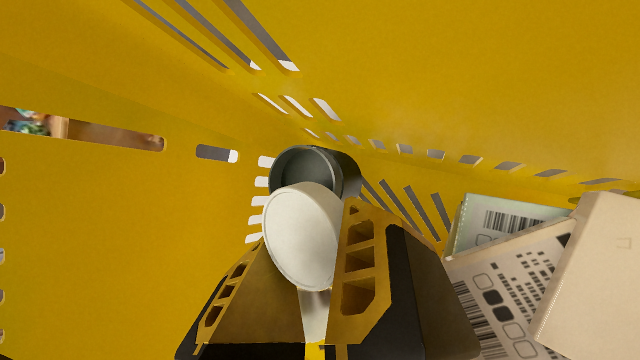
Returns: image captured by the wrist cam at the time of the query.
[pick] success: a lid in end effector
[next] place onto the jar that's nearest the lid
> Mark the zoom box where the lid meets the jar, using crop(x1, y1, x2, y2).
crop(220, 110, 470, 360)
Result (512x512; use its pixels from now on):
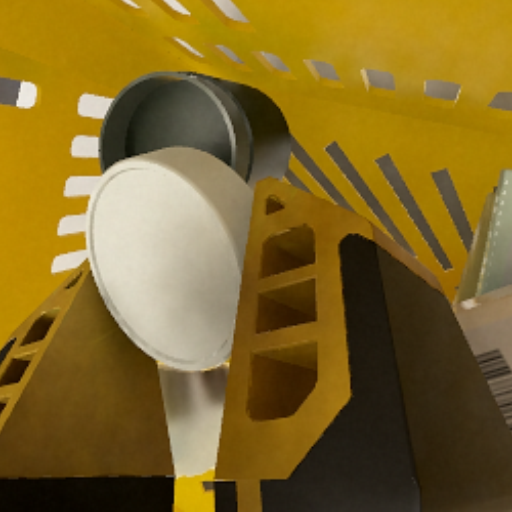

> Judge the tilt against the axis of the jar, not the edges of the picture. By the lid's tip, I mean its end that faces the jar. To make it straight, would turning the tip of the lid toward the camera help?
No

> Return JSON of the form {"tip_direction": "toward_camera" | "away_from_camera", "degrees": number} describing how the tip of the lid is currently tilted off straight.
{"tip_direction": "toward_camera", "degrees": 15}

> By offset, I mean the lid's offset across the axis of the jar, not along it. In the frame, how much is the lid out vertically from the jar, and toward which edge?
28 mm, toward the bottom edge

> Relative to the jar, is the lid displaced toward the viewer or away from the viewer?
Toward the viewer

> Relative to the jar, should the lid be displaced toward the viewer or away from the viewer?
Away from the viewer

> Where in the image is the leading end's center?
(192, 244)

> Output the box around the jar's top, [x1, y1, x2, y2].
[98, 71, 236, 230]

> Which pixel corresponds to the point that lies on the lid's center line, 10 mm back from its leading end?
(166, 258)

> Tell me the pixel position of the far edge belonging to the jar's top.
(100, 172)

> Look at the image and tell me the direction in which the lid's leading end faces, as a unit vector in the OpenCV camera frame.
[0.62, -0.18, 0.77]

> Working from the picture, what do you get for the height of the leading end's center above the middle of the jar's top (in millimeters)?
9

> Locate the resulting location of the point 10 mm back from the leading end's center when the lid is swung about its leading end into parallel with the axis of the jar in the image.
(173, 254)

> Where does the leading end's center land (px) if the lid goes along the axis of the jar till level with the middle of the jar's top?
(206, 237)
